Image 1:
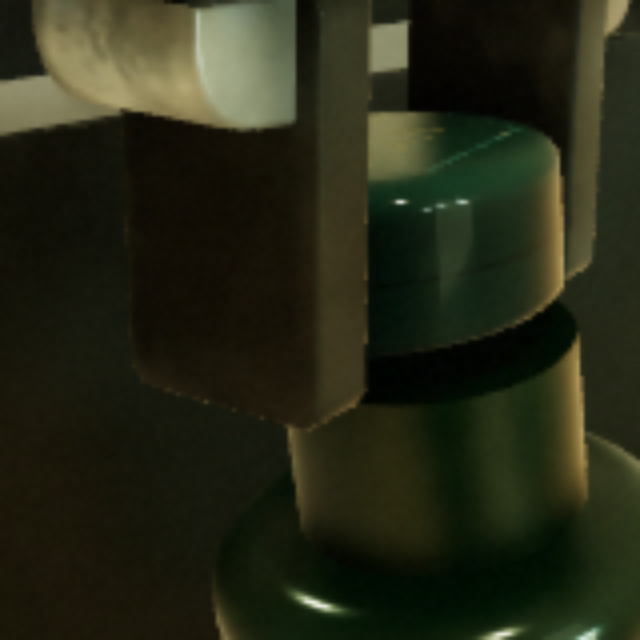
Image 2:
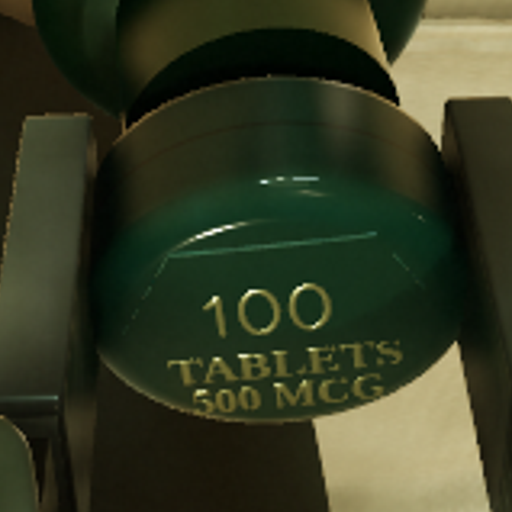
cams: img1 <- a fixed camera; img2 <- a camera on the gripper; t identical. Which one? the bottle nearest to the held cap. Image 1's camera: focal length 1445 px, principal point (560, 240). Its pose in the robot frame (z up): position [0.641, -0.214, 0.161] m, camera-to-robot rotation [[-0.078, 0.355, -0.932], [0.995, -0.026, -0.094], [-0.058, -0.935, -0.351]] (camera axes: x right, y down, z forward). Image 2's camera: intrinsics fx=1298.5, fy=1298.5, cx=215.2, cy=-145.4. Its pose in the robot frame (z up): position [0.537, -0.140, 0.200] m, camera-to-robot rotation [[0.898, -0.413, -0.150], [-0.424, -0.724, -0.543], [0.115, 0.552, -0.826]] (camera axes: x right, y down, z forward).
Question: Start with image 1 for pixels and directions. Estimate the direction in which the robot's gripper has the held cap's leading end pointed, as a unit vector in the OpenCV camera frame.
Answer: [0.05, 0.96, 0.27]
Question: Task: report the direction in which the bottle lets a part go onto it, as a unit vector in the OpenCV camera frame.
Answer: [0.06, 0.93, 0.35]
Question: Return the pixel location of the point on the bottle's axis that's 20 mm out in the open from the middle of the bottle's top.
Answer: (410, 151)
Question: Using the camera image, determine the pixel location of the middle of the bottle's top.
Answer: (428, 337)
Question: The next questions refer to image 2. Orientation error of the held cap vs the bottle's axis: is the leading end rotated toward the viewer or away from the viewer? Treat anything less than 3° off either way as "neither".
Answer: neither
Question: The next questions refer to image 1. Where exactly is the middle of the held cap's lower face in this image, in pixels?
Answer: (375, 294)
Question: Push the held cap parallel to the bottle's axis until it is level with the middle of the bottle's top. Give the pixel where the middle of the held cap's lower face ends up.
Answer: (379, 328)
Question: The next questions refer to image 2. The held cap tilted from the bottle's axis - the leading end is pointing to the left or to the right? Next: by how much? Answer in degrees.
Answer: 4° right
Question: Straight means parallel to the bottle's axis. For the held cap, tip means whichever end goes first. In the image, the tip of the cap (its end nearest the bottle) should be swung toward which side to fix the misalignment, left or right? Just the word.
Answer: left
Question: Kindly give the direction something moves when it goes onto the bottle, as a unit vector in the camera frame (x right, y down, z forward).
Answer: [-0.12, -0.55, 0.83]
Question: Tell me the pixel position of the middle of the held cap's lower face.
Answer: (269, 199)
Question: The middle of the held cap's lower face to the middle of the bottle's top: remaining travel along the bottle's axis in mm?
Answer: 3.9 mm
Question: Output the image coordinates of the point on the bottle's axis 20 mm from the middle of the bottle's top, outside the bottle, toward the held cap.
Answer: (293, 284)
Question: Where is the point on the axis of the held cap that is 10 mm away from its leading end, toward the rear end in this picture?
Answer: (276, 276)
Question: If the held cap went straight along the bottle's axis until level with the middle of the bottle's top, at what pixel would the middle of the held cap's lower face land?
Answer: (264, 172)
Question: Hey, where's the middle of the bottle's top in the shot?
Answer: (263, 134)
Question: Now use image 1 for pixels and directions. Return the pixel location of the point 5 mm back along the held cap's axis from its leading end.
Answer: (371, 248)
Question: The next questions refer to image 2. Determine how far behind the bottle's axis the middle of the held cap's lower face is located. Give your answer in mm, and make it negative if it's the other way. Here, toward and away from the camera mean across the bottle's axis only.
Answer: 6.1
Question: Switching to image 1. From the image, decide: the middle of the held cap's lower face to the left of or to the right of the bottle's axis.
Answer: Left
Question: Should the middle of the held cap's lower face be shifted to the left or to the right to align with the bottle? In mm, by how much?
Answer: 4.9 mm right
